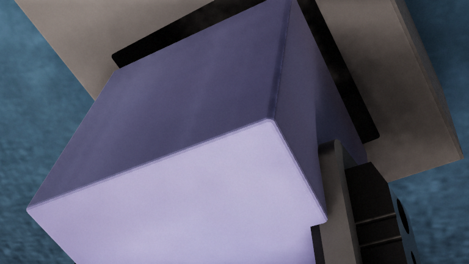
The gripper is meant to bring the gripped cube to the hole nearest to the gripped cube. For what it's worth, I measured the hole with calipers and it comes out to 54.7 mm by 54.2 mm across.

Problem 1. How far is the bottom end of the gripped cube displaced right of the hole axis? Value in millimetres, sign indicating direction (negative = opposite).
-0.2
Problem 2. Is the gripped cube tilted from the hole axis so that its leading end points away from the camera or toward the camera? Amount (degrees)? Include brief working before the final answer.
If it were straight, the gripped cube would be seen about 34° from end-on
It's seen about 35° from end-on
Its back end leans 35 - 34 = 1° away from the camera, so its leading end points toward the camera
Answer: toward, 1°
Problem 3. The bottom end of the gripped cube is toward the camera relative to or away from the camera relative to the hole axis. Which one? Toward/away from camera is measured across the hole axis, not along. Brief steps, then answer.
Leading end at (245, 113), hole at (249, 97)
Gap along the axis ≈ 2.9 mm
Pushed straight in, it lands at (246, 108)
Its miss has a component of 11.0 px away from the camera
Scale that way ≈ 3.16 px/mm
Offset = 11.0 / 3.16 = 3.5 mm
Answer: away
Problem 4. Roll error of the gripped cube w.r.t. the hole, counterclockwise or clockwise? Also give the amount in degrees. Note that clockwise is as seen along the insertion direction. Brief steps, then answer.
Across its leading end, its midline runs from (165, 143) to (336, 79)
Matched to the hole, that would run from (167, 146) to (334, 76)
So it's rolled about 2° clockwise
Answer: clockwise, 2°
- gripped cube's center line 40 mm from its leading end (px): (221, 222)
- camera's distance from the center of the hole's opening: 14.5 cm
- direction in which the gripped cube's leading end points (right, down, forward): [0.14, -0.58, 0.80]
